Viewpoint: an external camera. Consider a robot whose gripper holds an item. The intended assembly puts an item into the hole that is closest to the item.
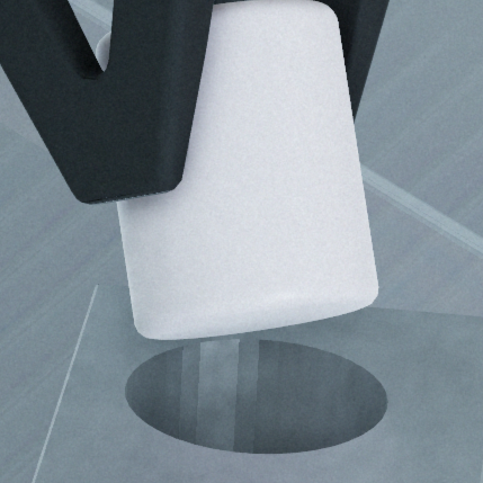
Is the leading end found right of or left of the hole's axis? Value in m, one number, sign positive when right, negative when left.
-0.0002

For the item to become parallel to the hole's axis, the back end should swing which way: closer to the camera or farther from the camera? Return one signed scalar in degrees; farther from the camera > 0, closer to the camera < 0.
-30

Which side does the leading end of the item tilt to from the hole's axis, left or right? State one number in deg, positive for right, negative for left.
12

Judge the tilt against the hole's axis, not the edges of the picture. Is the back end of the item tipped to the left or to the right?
left

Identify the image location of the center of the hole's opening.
[256, 395]

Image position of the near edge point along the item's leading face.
[245, 313]

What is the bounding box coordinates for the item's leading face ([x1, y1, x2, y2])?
[138, 300, 379, 342]

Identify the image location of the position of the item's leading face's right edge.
[379, 303]

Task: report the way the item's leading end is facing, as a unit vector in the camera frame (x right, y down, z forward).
[0.15, 0.98, -0.11]

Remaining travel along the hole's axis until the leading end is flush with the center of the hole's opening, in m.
0.0100 m

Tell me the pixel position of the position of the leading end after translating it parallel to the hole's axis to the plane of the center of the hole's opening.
[255, 394]

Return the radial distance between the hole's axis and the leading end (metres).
0.0003 m
